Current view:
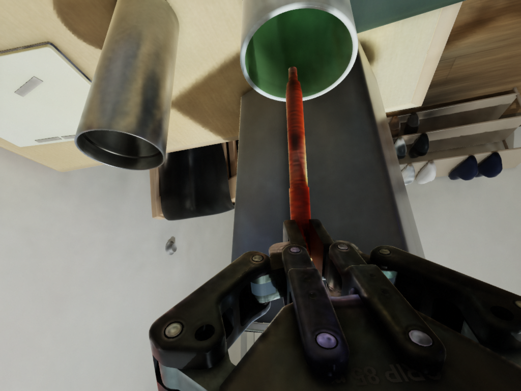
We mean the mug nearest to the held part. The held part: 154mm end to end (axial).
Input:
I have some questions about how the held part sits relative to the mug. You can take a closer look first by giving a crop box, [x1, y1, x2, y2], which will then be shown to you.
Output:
[180, 0, 400, 220]
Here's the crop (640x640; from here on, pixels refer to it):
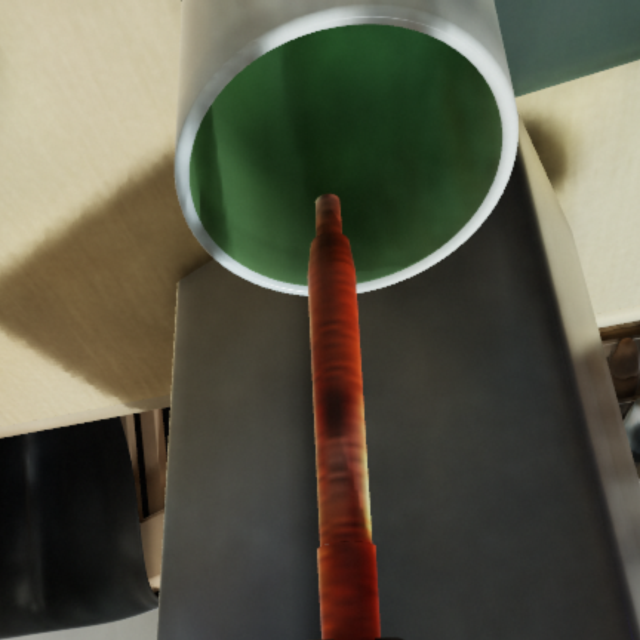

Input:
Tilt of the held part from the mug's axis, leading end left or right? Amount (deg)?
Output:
1° right

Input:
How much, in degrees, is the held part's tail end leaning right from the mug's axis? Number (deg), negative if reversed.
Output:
-1

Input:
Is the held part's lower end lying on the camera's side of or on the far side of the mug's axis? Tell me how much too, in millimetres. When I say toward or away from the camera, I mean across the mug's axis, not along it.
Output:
4 mm to the far side

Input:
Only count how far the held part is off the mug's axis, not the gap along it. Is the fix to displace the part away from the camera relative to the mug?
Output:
No

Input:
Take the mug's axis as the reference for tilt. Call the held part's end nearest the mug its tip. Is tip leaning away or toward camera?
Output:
toward

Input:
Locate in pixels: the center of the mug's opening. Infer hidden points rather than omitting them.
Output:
(342, 183)

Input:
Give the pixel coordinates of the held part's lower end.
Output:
(327, 201)

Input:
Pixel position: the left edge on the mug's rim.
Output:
(190, 206)

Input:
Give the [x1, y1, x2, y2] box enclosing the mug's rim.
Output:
[188, 27, 505, 290]

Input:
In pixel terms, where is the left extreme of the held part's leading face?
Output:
(315, 203)

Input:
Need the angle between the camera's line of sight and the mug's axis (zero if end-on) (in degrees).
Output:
43

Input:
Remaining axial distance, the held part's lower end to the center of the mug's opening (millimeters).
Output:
1 mm

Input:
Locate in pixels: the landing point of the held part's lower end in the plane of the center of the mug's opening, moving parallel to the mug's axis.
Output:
(327, 197)

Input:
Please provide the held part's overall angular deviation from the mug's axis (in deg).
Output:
8
